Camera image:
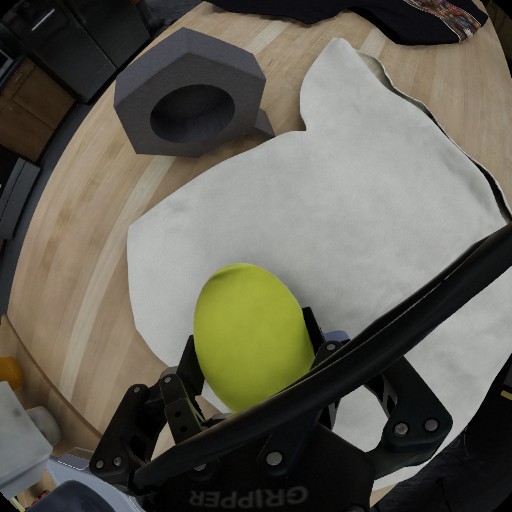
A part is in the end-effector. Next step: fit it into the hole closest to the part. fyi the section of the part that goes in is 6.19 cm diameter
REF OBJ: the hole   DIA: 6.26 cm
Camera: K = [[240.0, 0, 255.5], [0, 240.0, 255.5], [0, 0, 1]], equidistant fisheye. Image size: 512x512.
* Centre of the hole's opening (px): [193, 117]
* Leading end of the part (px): [229, 264]
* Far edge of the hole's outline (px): [198, 141]
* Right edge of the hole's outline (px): [235, 108]
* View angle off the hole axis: 46.6°
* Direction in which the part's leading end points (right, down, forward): [-0.28, -0.95, 0.12]
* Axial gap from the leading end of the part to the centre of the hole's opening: 108.5 mm
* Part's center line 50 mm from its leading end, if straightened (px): [251, 341]
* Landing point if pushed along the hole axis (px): [196, 128]
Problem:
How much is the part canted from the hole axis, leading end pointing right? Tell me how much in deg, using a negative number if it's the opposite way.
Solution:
-1.0
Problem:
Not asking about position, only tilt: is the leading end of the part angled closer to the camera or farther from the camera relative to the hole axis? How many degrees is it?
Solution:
Closer, 0.5°
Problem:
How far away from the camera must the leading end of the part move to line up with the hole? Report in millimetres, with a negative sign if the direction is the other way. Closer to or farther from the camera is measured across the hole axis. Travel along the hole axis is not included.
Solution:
-14.1
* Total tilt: 1.2°
